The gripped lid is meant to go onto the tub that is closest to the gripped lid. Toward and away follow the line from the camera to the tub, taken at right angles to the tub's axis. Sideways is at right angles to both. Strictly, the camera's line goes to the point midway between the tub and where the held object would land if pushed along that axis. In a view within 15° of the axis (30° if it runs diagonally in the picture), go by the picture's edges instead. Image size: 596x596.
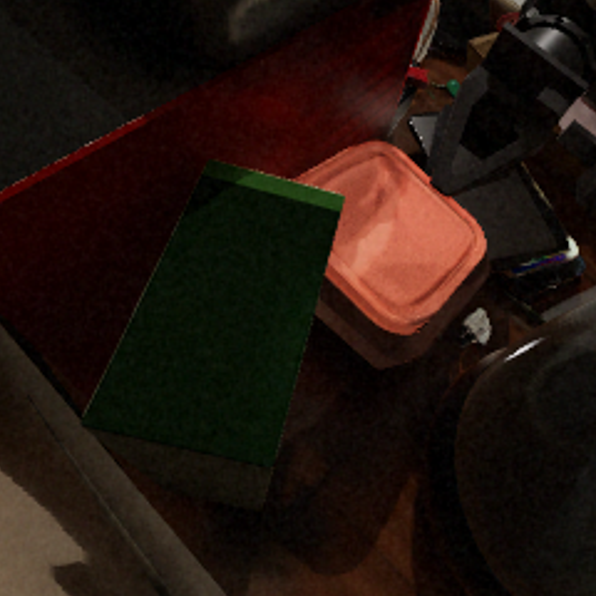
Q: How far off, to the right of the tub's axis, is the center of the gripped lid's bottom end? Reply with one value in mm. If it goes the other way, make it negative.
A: -12.3
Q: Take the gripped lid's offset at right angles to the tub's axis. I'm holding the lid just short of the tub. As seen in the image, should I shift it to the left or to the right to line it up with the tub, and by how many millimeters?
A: To the right, 12.3 mm
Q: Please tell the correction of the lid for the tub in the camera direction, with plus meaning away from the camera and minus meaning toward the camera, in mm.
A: -6.1 mm
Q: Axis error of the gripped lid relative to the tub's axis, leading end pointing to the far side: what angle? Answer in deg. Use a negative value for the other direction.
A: -10
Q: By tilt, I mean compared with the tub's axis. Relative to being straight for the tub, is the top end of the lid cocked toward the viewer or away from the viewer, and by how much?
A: Away from the viewer, 10°
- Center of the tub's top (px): x=394, y=260
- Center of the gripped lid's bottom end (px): x=386, y=229
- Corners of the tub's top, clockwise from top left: x=274, y=260, x=384, y=169, x=502, y=261, x=407, y=377
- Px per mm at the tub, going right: 1.7
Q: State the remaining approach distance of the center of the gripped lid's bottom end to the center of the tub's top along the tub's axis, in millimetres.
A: Can't tell exactly from this far: roughly 10 to 41 mm. A closer look would settle it.
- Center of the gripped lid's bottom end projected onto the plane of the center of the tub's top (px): x=379, y=244
